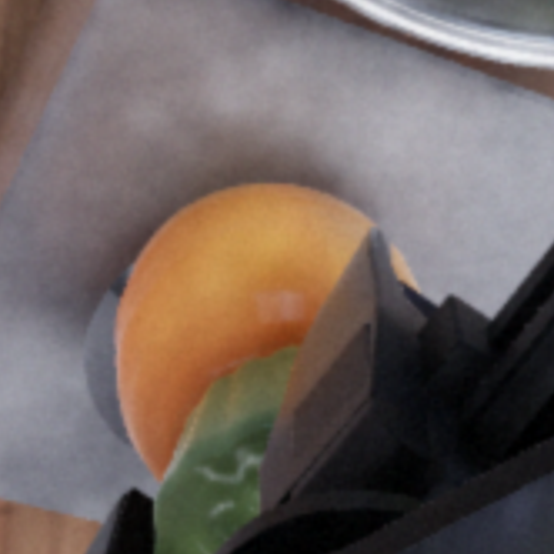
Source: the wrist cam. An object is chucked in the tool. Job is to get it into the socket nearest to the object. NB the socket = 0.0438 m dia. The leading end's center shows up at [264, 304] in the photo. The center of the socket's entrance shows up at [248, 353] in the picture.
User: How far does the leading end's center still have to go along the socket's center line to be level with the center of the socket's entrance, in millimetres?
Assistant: 2 mm

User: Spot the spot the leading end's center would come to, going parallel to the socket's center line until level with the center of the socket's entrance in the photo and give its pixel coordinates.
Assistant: [263, 294]

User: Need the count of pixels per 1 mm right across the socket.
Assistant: 7.5

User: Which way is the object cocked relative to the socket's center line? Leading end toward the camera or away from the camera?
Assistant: Away

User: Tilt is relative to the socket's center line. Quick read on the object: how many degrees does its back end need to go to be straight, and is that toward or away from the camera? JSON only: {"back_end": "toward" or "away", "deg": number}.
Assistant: {"back_end": "away", "deg": 8}

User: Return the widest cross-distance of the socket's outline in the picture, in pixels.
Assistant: 325 px

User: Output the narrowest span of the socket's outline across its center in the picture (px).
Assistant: 254 px

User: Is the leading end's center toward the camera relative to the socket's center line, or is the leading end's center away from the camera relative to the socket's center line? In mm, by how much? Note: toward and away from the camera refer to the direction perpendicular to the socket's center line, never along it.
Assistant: Toward, 9 mm

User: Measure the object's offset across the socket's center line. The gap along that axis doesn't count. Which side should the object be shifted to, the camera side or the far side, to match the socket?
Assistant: The far side, 9 mm.

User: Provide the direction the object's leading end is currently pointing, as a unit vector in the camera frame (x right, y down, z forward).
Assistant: [-0.14, -0.29, 0.95]

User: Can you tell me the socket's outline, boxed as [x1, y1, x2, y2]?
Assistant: [83, 219, 405, 476]

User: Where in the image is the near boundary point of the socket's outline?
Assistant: [227, 220]

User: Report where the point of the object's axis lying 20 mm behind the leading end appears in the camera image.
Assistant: [281, 396]

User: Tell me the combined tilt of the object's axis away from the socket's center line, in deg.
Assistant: 8°
